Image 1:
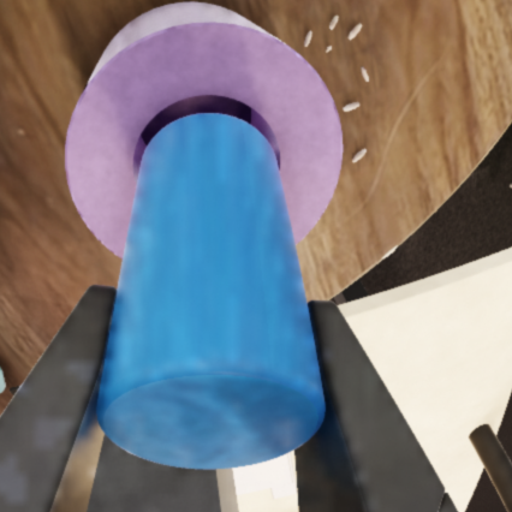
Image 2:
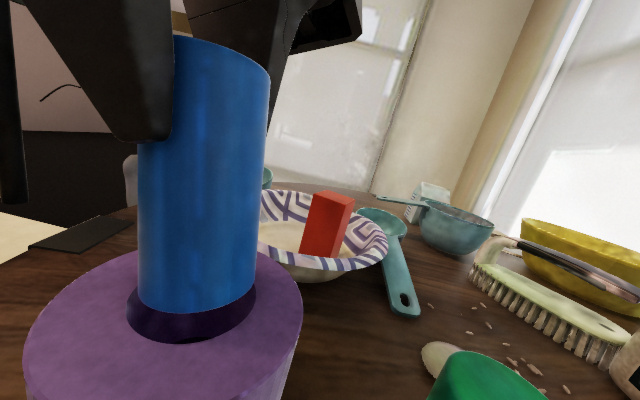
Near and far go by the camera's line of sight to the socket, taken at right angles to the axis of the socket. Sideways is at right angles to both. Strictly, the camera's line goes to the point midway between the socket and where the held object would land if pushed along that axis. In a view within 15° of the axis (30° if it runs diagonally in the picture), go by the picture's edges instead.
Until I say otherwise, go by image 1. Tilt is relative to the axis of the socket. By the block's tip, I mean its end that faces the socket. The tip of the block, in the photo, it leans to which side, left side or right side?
right

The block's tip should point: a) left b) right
a

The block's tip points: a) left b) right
b

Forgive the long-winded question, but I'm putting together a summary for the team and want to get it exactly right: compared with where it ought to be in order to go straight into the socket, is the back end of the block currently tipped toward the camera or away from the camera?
Away
